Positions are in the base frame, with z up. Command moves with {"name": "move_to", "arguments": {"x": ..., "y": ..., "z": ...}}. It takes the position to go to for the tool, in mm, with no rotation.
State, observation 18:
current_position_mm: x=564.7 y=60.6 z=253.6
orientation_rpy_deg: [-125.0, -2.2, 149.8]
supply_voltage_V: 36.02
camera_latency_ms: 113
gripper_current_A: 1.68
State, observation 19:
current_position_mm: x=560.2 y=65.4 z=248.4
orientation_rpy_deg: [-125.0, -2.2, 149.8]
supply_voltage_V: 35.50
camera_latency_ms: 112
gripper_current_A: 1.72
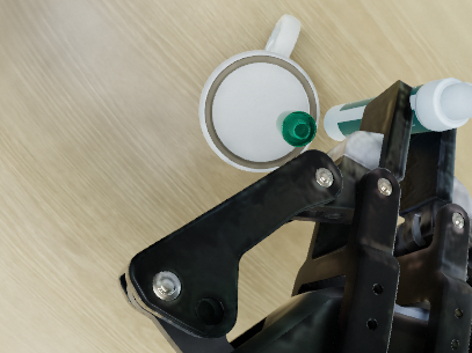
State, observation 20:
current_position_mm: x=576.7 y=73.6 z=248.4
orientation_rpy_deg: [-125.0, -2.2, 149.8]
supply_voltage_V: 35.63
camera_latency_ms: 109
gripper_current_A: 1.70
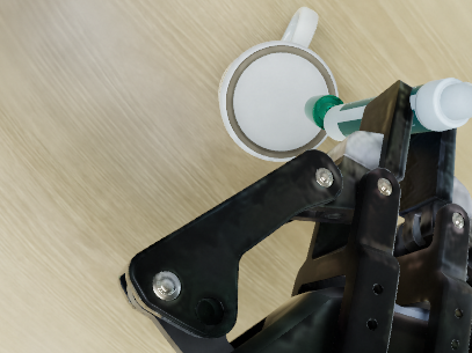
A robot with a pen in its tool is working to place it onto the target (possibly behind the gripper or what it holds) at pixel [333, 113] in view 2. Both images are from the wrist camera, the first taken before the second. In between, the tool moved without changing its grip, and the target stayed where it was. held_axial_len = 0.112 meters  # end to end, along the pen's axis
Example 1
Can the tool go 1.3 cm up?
{"name": "move_to", "arguments": {"x": 576.7, "y": 73.6, "z": 261.4}}
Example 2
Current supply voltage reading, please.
35.63 V
